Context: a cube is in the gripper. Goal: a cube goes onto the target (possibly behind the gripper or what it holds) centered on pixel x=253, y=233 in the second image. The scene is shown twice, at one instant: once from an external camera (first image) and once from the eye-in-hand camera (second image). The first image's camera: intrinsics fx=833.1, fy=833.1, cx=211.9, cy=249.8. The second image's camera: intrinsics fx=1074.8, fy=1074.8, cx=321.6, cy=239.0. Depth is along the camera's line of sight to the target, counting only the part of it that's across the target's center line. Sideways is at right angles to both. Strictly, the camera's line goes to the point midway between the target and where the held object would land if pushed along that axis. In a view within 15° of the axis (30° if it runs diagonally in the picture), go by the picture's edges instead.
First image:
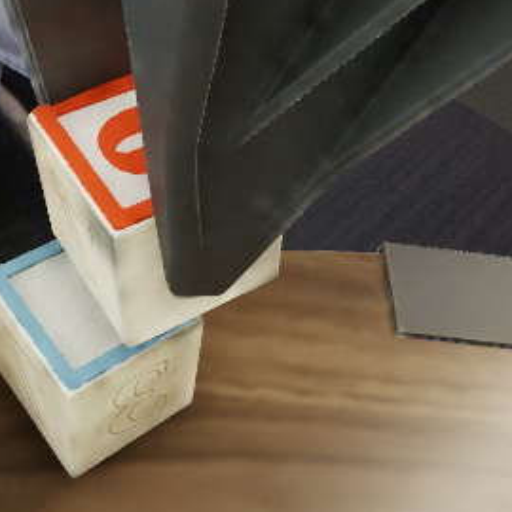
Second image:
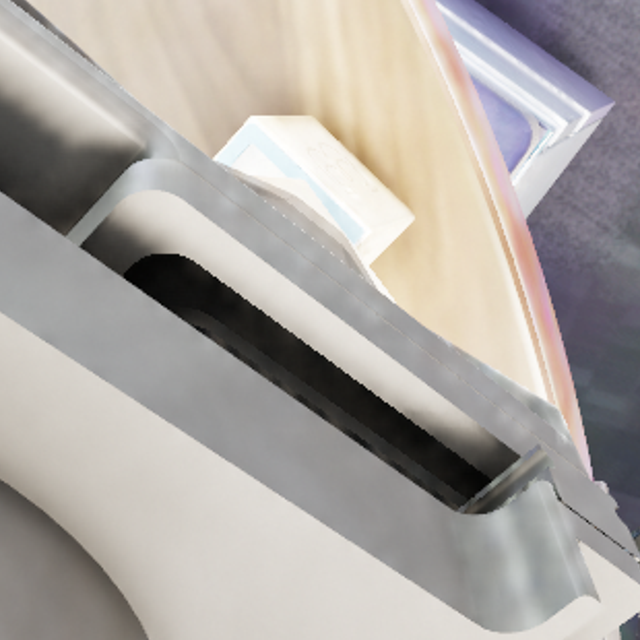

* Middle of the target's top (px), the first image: [93, 293]
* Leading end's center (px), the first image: [163, 254]
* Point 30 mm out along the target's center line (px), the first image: [101, 168]
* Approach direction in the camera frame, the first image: [-0.15, 0.65, 0.74]
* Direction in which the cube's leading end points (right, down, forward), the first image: [-0.04, 0.64, 0.77]
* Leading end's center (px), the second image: [292, 302]
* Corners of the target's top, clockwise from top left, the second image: [250, 115], [366, 232], [257, 346], [149, 233]
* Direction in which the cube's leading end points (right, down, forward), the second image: [0.37, -0.06, 0.93]
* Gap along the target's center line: 4 mm
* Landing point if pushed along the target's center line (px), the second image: [301, 297]
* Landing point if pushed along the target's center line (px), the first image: [161, 269]

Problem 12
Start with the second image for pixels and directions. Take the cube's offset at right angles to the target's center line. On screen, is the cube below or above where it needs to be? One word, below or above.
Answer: below

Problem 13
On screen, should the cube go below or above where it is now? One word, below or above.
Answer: above

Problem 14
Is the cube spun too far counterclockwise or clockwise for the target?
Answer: Clockwise

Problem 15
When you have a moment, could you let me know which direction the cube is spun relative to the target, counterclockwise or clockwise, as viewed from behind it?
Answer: Clockwise

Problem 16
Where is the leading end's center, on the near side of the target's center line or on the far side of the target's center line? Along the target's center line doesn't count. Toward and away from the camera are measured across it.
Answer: Near side

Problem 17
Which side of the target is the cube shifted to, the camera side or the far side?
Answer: The camera side, 3 mm.

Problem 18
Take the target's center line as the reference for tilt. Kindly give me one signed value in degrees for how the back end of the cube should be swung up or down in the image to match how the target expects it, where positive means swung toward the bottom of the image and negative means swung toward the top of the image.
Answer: +6.3°
